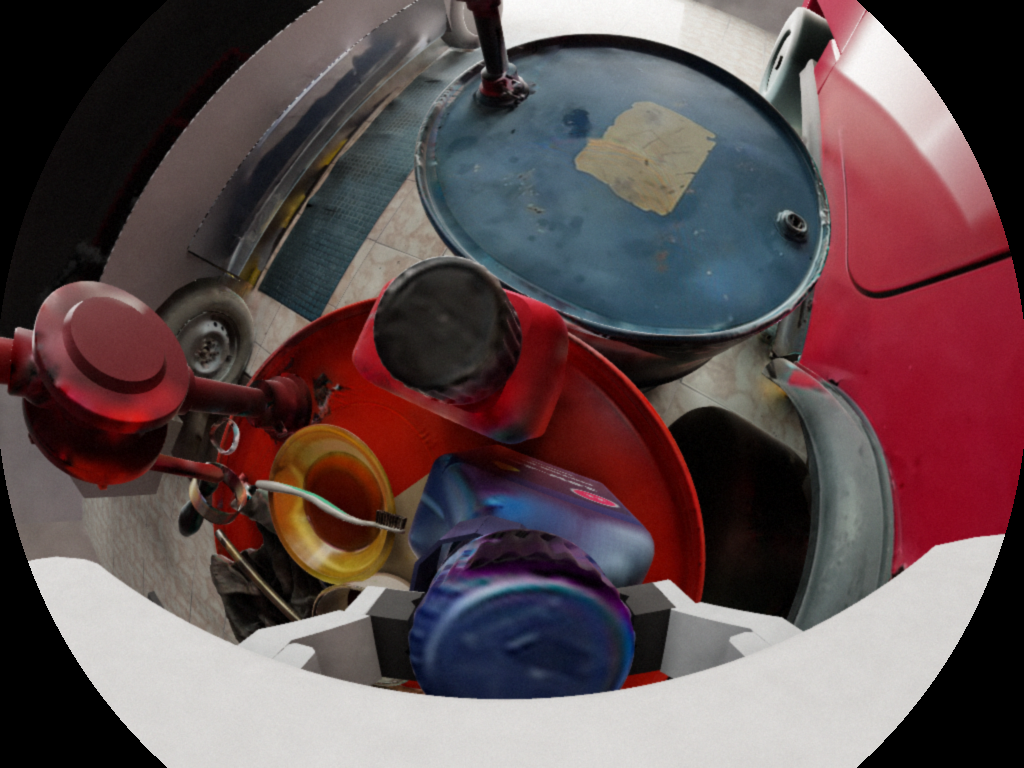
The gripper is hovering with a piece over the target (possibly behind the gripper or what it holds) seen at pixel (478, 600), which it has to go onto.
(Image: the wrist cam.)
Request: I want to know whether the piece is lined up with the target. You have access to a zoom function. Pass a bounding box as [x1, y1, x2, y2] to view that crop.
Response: [330, 358, 740, 768]
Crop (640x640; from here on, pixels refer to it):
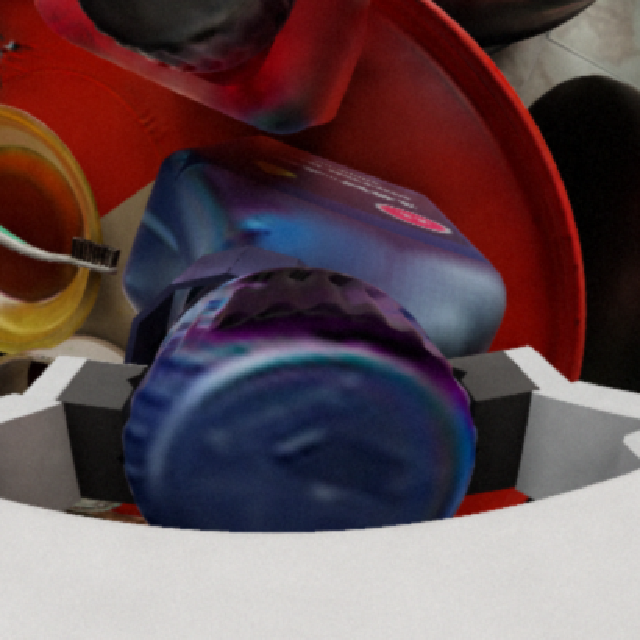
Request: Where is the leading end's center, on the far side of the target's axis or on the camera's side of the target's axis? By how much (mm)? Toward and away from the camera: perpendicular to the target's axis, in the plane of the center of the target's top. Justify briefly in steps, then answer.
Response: Leading end at (296, 403), target at (231, 379)
Gap along the axis ≈ 8.6 mm
Pushed straight on, it lands at (301, 381)
Its miss has a component of 19.2 px towards the camera
Scale that way ≈ 4.58 px/mm
Offset = 19.2 / 4.58 = 4.2 mm
Answer: 4.2 mm to the camera's side
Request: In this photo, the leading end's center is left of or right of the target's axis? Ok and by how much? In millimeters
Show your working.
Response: Leading end at (296, 403), target at (231, 379)
Gap along the axis ≈ 8.6 mm
Pushed straight on, it lands at (301, 381)
Its miss has a component of 66.6 px right
Scale that way ≈ 5.5 px/mm
Offset = 66.6 / 5.5 = 12.1 mm
Answer: 12.1 mm right
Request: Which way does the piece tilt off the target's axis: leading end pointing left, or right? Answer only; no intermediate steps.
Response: left
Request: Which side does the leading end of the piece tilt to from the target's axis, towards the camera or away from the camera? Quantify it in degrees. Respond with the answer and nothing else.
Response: 10° away
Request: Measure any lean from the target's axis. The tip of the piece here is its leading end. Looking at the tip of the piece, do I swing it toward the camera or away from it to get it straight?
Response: Toward
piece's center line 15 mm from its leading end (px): (299, 438)
